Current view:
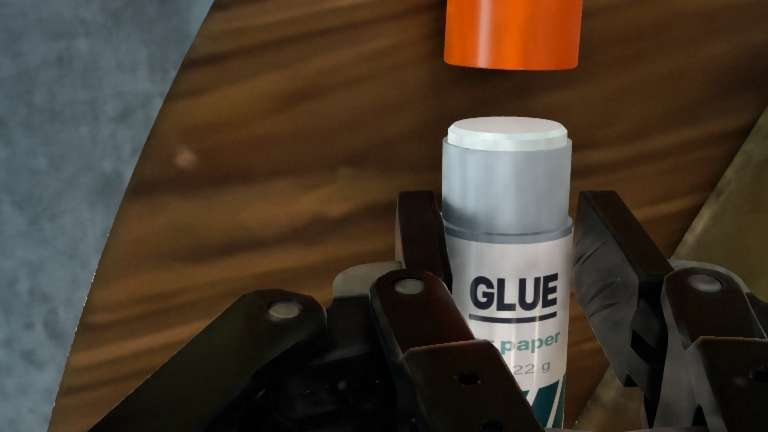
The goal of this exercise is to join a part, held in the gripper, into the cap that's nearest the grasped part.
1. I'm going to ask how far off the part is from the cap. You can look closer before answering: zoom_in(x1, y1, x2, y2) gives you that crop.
zoom_in(320, 30, 720, 430)
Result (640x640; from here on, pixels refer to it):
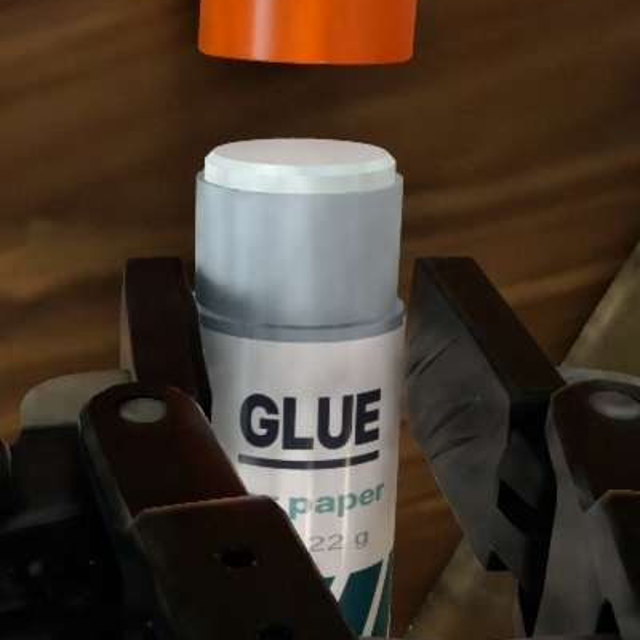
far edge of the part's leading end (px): (300, 135)
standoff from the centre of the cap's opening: 9.8 mm
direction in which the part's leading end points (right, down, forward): [-0.01, -0.97, -0.26]
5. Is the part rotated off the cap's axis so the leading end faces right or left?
left
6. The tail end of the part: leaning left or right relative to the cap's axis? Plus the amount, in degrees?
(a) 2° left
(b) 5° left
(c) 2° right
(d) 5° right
c
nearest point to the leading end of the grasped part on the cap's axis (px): (299, 130)
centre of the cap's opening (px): (304, 54)
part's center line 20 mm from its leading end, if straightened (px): (289, 312)
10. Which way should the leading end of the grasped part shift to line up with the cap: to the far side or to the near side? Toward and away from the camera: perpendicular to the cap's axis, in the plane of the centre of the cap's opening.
far side
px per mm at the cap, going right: 7.8
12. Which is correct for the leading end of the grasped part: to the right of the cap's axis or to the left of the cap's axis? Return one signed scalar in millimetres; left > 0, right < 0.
-0.2
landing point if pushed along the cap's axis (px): (305, 66)
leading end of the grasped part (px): (299, 149)
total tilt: 2°
